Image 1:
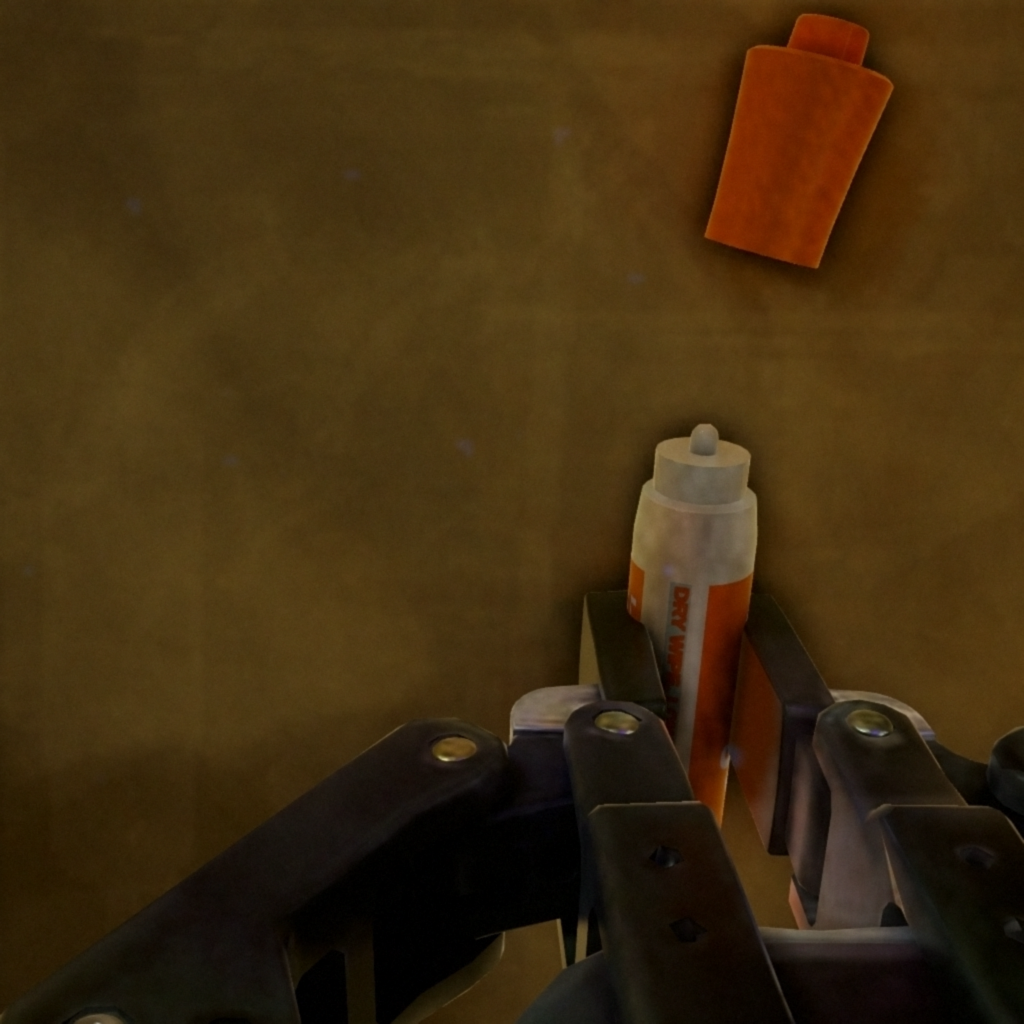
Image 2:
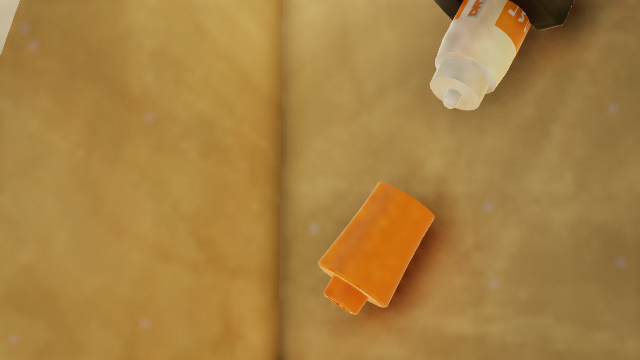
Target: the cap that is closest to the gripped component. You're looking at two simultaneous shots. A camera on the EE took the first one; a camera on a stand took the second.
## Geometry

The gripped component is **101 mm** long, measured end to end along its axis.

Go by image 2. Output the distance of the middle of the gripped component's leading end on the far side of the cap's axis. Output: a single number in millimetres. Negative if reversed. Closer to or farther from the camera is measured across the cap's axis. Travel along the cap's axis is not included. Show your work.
Image 2: leading end at (447, 106), cap at (406, 200)
Image 1: leading end at (706, 424), cap at (760, 252)
Let g be the gap along the axis, d the offset away from image 2's camera, and s the offset to the right in image 2
s ≈ -3.7 mm
In image 2 it looks 23.5 mm out along the axis: 0.98 g - 0.18 d = 23.5
In image 1 it looks 0.1 mm across the axis (right is positive): 0.64 d - 0.77 s = 0.1
Solving: g = 23.2 mm, d = -4.3 mm
Final answer: -4.3
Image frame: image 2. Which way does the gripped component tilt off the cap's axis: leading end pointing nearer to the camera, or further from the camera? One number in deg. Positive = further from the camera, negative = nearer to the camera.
-12
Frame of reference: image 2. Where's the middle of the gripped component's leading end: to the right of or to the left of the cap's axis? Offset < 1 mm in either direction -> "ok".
Left
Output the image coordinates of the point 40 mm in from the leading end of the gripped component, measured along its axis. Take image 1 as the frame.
(678, 682)
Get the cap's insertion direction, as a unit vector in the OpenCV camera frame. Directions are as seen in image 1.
[0.25, -0.92, -0.31]
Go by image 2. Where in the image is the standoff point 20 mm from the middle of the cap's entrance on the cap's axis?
(451, 130)
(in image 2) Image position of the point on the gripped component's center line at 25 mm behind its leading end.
(490, 25)
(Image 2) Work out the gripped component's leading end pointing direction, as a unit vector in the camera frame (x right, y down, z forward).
[-0.46, 0.81, -0.36]
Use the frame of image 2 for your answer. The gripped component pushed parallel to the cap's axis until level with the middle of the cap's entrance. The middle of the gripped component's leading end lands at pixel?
(394, 188)
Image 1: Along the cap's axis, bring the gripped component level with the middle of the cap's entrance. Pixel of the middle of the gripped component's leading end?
(761, 254)
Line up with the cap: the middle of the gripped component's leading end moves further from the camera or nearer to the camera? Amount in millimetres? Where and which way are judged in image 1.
Further, 5.6 mm
